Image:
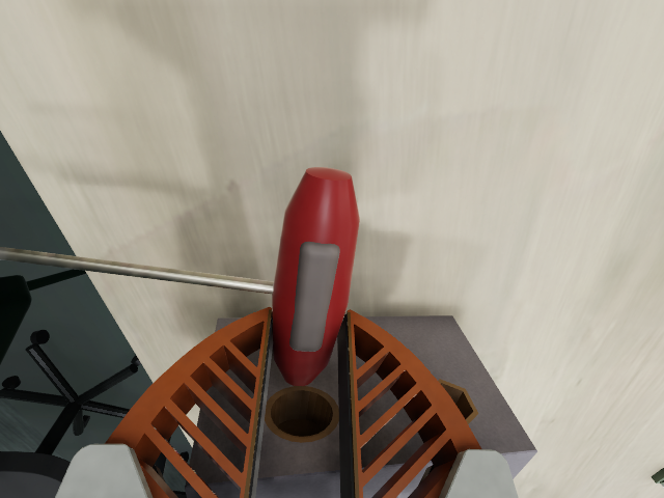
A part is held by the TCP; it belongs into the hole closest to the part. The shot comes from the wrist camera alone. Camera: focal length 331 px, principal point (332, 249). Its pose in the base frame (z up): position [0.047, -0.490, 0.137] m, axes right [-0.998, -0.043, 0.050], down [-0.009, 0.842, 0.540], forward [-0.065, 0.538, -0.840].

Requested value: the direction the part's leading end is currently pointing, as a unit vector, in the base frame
[0.11, 0.99, -0.01]
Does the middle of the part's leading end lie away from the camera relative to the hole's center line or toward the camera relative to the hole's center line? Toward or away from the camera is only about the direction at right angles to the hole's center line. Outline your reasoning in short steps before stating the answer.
Leading end at (298, 377), hole at (302, 412)
Gap along the axis ≈ 11.9 mm
Pushed straight in, it lands at (296, 395)
Its miss has a component of 15.4 px away from the camera
Scale that way ≈ 2.31 px/mm
Offset = 15.4 / 2.31 = 6.7 mm
=> away
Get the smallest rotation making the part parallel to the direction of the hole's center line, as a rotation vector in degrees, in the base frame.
[0, 0, 1]
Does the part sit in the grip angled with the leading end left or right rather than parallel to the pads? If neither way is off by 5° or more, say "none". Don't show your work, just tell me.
none
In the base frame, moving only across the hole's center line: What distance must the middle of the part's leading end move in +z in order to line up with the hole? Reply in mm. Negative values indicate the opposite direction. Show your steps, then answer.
Move right ≈ 3.2 mm, along [-0.99, 0.09, 0.09]
Move away from the camera ≈ -6.6 mm, along [-0.09, 0.01, -1.00]
z: 3.2 × 0.09 + -6.6 × -1.0 = 6.9 mm
=> 6.9
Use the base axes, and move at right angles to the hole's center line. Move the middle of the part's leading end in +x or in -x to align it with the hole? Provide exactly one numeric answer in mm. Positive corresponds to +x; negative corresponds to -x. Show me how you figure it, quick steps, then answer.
Move right ≈ 3.2 mm, along [-0.99, 0.09, 0.09]
Move away from the camera ≈ -6.6 mm, along [-0.09, 0.01, -1.00]
x: 3.2 × -0.99 + -6.6 × -0.09 = -2.6 mm
=> -2.6
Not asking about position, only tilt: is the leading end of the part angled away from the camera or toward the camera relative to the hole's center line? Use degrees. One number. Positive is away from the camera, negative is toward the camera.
0
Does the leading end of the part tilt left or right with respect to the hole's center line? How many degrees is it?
left, 1°
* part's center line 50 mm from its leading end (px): (313, 277)
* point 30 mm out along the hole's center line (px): (309, 362)
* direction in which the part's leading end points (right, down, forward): [-0.15, 0.83, 0.53]
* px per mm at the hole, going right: 2.5
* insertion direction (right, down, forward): [-0.13, 0.84, 0.53]
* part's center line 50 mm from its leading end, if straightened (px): (310, 276)
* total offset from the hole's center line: 7.4 mm
